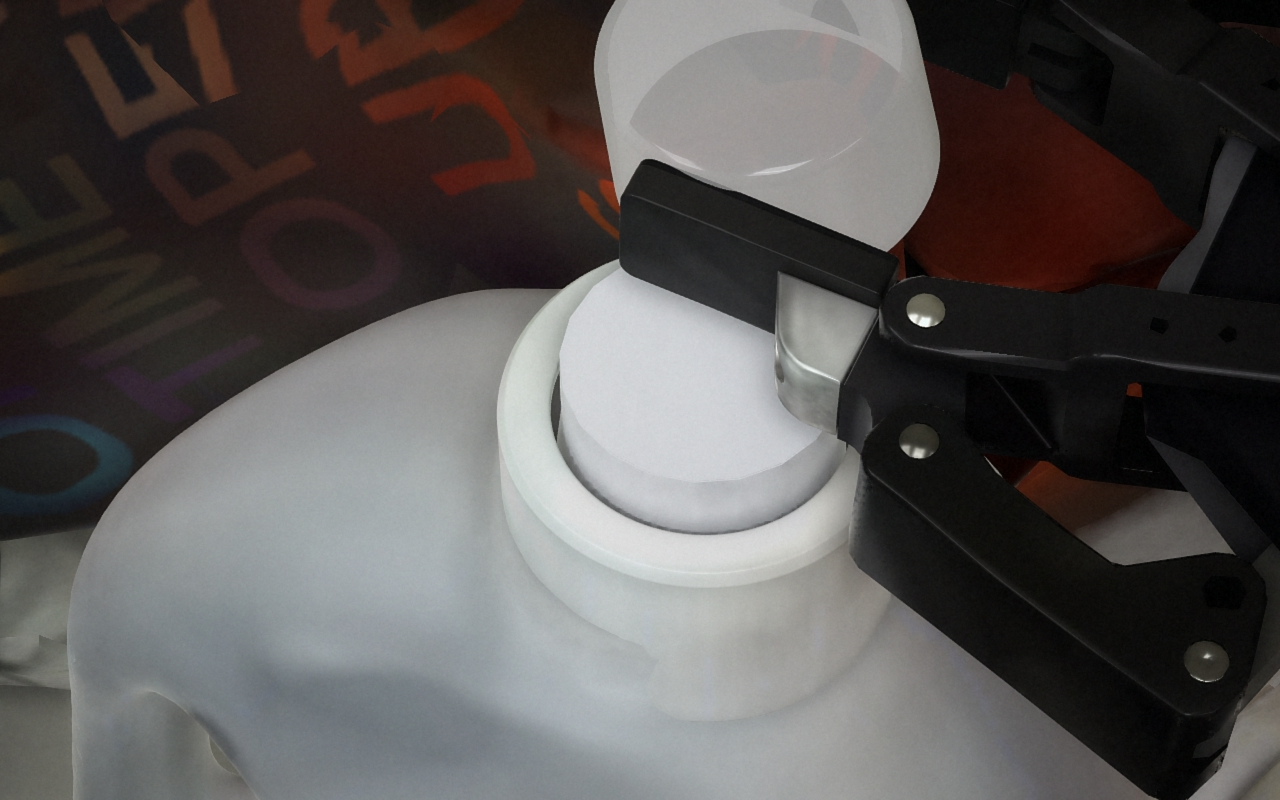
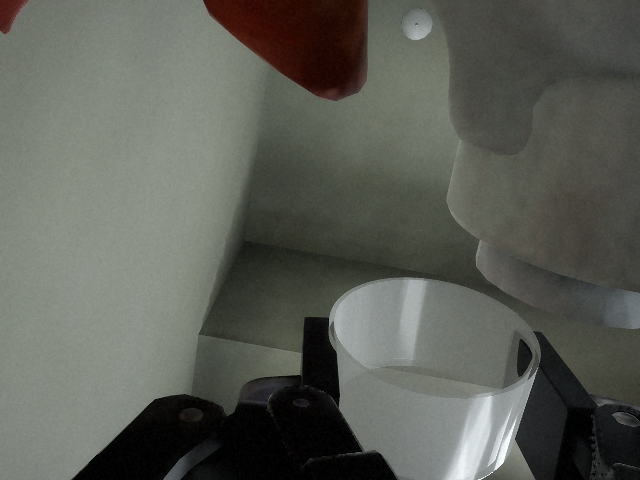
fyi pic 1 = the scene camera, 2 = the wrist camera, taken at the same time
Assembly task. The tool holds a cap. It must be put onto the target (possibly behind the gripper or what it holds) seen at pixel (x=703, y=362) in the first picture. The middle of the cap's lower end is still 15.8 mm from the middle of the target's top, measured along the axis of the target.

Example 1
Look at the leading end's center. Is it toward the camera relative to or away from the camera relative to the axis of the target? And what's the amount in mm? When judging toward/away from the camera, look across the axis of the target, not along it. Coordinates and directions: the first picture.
24.3 mm away
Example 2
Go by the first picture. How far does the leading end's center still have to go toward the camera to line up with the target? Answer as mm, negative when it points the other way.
24.3
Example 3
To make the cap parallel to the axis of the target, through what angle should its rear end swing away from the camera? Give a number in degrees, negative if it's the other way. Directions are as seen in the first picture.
2
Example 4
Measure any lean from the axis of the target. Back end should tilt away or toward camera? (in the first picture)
away
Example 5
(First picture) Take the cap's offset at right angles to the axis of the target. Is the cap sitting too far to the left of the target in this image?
No
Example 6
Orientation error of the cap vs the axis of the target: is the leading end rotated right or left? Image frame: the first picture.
right
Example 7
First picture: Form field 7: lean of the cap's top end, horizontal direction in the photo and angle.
Left, 7°
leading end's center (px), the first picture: (775, 156)
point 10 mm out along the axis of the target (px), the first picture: (704, 320)
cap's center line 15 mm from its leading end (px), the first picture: (764, 94)
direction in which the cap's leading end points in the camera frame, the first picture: [0.13, 0.53, 0.84]
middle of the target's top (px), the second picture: (569, 282)
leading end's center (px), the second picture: (433, 329)
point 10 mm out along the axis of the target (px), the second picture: (556, 324)
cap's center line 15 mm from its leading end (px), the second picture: (423, 384)
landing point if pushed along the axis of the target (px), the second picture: (449, 263)
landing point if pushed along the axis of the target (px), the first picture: (773, 223)
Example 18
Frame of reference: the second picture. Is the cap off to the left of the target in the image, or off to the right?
It's off to the left.
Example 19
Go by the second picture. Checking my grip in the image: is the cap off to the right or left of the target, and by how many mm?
Left, 24.6 mm
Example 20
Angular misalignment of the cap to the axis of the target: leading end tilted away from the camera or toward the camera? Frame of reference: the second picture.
toward
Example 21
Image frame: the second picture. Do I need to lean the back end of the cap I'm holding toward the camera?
Yes.
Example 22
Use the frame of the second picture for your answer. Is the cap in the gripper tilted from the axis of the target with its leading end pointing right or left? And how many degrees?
3 degrees left
